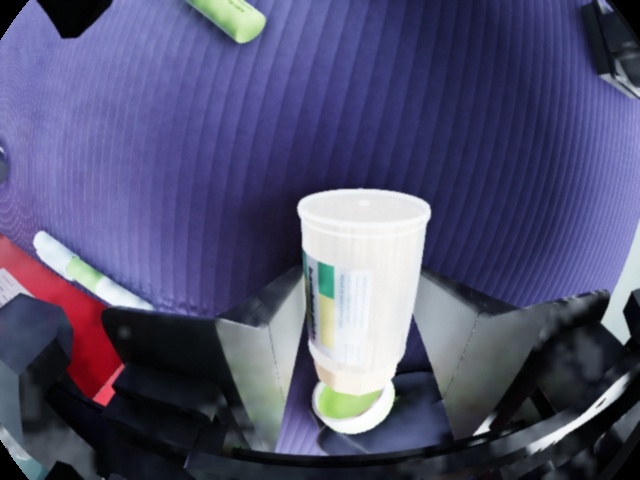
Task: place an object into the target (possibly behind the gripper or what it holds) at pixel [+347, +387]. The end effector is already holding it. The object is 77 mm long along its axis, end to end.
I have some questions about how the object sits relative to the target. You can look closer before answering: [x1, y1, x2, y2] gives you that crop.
[220, 170, 530, 480]
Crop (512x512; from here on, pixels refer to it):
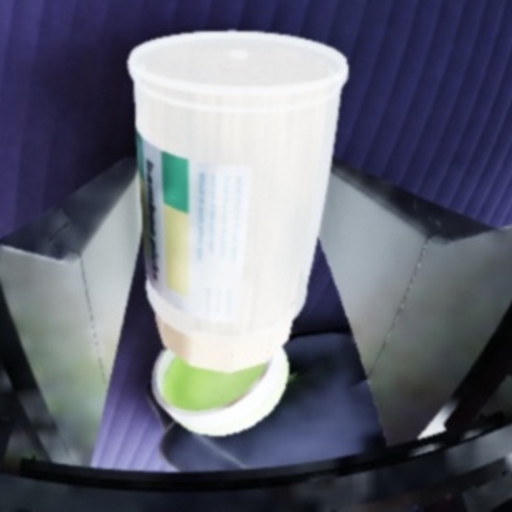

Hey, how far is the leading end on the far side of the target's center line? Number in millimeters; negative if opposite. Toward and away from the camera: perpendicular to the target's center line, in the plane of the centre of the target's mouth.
-8

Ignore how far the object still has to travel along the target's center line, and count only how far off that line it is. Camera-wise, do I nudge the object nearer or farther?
farther

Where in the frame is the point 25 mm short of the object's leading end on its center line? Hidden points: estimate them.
x=229, y=254

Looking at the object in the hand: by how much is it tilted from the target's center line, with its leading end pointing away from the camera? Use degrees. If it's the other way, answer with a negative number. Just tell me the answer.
15

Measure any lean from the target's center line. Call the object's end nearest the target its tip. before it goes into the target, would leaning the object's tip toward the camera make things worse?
no

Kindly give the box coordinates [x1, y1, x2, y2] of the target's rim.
[156, 314, 268, 411]

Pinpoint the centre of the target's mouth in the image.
x=210, y=359

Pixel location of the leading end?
x=223, y=317

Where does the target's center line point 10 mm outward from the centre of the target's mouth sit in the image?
x=197, y=342

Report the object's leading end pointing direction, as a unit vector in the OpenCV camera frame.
[0.03, 0.92, 0.38]

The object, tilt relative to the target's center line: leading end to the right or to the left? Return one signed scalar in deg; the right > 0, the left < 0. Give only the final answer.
-23

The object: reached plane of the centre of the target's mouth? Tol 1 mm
no

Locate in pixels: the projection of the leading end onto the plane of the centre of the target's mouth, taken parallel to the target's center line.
x=249, y=355

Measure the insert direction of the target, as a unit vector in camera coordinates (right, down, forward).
[0.47, 0.85, 0.25]
